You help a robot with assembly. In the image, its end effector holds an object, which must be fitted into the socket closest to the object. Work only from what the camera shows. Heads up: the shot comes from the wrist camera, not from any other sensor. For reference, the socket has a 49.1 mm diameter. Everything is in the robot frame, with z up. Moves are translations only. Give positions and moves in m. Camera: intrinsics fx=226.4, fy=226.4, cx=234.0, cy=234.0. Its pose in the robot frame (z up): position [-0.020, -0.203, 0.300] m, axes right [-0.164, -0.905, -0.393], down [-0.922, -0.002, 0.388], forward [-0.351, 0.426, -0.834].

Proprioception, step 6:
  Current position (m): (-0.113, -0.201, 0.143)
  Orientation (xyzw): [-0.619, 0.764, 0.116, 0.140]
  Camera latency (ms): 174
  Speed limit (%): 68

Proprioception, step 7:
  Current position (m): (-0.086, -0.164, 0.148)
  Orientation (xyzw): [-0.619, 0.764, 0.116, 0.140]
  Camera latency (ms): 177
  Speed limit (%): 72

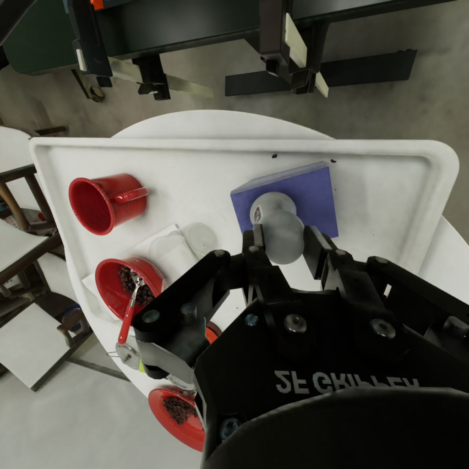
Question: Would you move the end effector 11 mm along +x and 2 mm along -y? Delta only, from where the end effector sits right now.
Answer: (0.011, -0.002, 0.000)
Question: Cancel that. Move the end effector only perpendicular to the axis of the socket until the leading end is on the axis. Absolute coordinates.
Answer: (-0.093, -0.166, 0.147)
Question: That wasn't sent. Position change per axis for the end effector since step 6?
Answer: (0.027, 0.037, 0.005)
